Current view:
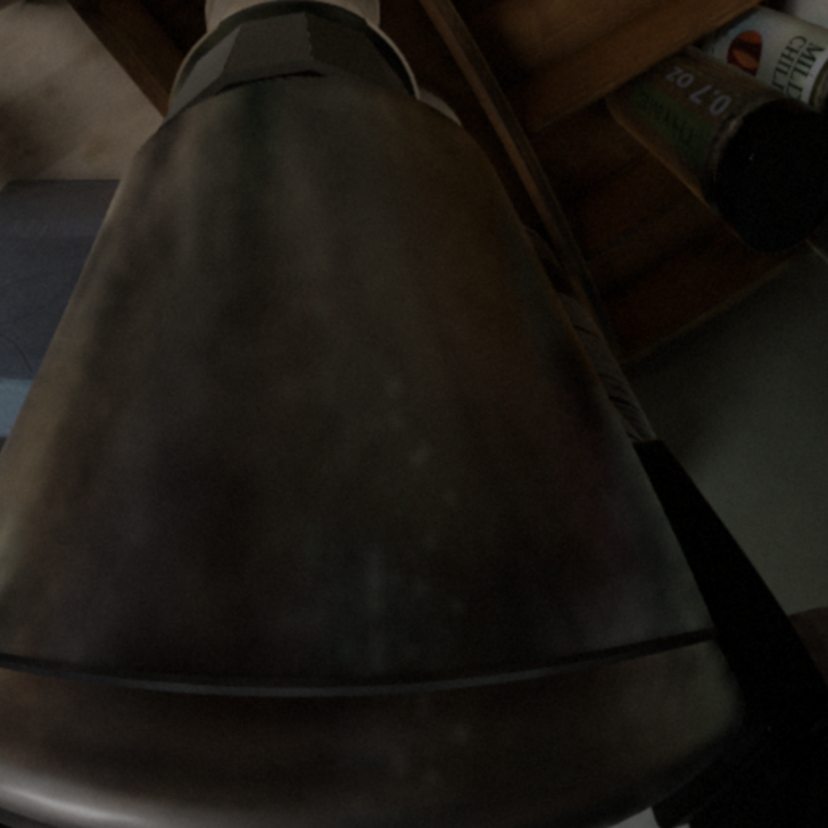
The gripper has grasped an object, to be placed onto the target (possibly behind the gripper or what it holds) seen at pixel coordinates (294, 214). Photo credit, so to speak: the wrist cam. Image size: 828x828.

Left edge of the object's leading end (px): x=118, y=246

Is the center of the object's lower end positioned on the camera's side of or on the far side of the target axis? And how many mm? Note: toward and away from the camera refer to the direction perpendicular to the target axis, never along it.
0 mm

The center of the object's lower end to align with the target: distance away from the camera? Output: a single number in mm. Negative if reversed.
0
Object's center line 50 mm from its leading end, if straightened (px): x=320, y=641
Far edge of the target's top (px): x=298, y=337
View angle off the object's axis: 46°
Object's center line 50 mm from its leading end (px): x=314, y=680
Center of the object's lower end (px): x=309, y=242
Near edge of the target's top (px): x=289, y=60

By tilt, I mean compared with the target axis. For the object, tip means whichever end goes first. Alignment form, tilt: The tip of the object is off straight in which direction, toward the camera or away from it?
The tip is off straight by 16° toward the camera.

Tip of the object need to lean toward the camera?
No
